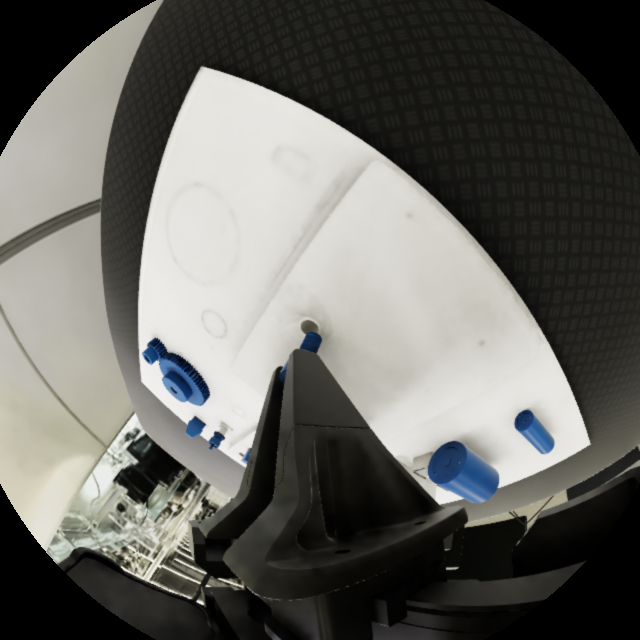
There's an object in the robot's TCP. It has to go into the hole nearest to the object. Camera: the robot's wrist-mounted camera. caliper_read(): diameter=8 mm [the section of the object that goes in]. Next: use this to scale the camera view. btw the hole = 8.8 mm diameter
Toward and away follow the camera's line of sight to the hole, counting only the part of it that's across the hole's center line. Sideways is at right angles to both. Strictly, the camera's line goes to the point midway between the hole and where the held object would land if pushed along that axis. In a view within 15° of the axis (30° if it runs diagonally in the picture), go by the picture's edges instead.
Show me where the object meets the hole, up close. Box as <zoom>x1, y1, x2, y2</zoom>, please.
<zoom>270, 280, 370, 380</zoom>
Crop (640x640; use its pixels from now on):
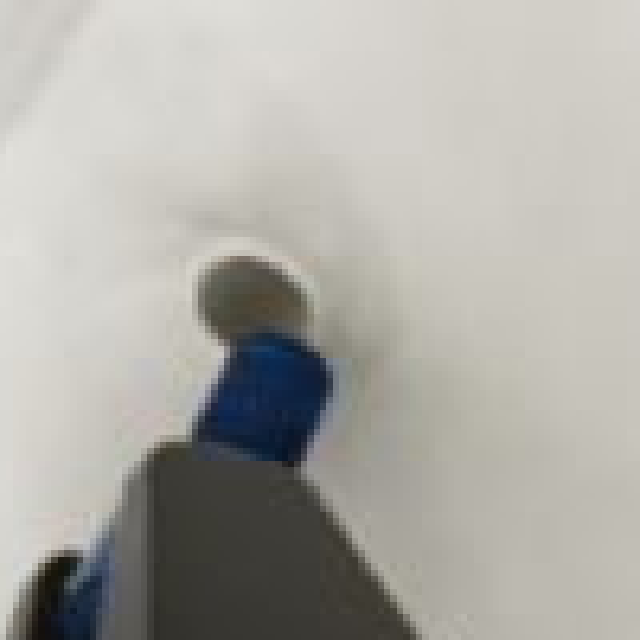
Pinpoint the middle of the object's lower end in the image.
(279, 374)
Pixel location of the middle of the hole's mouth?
(253, 310)
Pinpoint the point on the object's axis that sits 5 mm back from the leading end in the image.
(260, 416)
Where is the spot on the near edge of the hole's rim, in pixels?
(278, 269)
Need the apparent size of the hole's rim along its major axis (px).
122
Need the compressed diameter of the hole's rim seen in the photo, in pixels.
92
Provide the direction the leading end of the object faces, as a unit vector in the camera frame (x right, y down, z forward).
[0.25, -0.54, 0.80]
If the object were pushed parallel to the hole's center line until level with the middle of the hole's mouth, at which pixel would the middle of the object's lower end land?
(286, 363)
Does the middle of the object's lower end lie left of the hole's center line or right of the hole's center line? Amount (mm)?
4.2 mm right
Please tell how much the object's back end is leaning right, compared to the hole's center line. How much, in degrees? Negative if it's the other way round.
5
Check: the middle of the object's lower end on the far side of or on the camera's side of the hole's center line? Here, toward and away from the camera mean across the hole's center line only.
far side
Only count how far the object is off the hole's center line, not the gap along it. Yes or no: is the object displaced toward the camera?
No
